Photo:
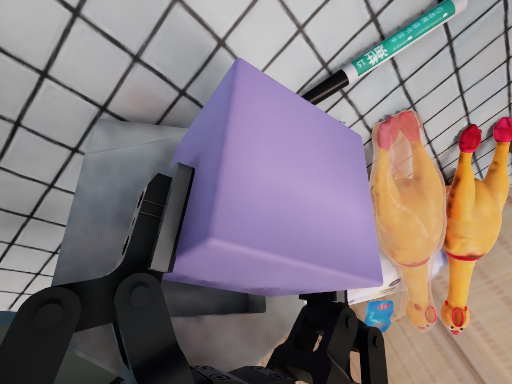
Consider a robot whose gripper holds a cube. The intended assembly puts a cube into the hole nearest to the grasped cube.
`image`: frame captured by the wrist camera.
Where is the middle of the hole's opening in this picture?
[210, 245]
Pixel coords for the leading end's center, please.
[222, 222]
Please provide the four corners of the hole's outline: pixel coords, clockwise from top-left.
[151, 172], [260, 197], [266, 312], [131, 320]
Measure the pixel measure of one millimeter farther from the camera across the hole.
1.6
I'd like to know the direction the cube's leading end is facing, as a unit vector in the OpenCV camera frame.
[-0.56, 0.36, 0.75]
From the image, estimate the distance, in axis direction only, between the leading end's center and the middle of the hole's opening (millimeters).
8 mm
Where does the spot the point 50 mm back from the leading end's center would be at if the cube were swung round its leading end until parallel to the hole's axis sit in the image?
[278, 191]
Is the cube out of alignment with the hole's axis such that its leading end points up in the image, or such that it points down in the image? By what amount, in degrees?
Down, 1°
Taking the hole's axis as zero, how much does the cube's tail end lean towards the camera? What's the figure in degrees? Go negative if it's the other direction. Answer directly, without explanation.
0
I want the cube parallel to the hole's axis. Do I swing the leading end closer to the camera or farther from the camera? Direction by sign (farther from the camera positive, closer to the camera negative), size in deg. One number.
0
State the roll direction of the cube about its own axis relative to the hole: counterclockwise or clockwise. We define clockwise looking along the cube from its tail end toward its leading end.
Clockwise
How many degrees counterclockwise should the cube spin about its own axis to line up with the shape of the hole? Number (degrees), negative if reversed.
8
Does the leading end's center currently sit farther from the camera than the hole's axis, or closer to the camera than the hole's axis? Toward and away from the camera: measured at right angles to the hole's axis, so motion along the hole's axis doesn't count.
Farther
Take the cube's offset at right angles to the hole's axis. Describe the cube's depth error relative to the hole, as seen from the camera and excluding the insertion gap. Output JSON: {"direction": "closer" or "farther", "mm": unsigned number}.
{"direction": "farther", "mm": 9}
